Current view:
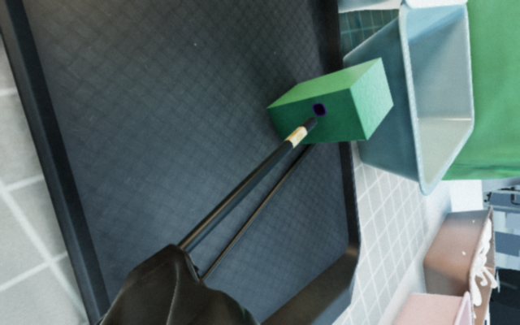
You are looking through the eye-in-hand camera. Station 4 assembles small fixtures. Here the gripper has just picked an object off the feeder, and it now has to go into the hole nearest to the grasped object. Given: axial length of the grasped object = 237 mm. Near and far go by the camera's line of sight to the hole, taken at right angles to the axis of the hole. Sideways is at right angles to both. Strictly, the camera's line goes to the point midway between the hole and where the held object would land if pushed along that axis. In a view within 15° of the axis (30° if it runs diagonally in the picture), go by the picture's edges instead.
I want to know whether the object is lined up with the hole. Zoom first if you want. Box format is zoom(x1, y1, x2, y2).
zoom(270, 60, 370, 160)
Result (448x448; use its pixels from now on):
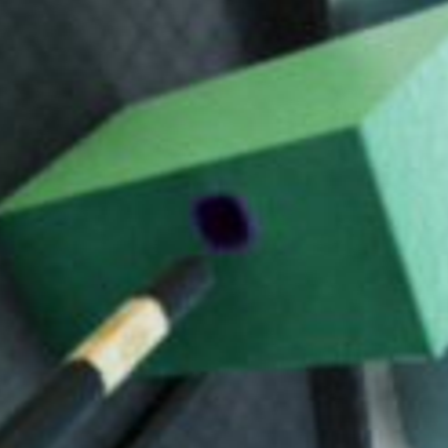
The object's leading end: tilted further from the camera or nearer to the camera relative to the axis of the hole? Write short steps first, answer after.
Leading end at (193, 271)
30 mm back along its center line: (107, 356)
If it were straight, that would be at (97, 363)
The difference has a component of 11.5 px nearer to the camera
At about 3.99 px/mm, that's 11.5 / 3.99 = 2.9 mm
Its tail end leans asin(2.9 / 30) = 6° that way, so its leading end points further from the camera
Answer: Further
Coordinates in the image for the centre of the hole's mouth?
(222, 222)
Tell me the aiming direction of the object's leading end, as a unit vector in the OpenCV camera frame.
[0.59, -0.56, 0.58]
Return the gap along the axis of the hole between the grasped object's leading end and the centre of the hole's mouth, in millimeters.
14.5
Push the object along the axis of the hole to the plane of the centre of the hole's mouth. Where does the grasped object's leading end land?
(234, 231)
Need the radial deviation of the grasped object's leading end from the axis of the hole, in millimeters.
2.8
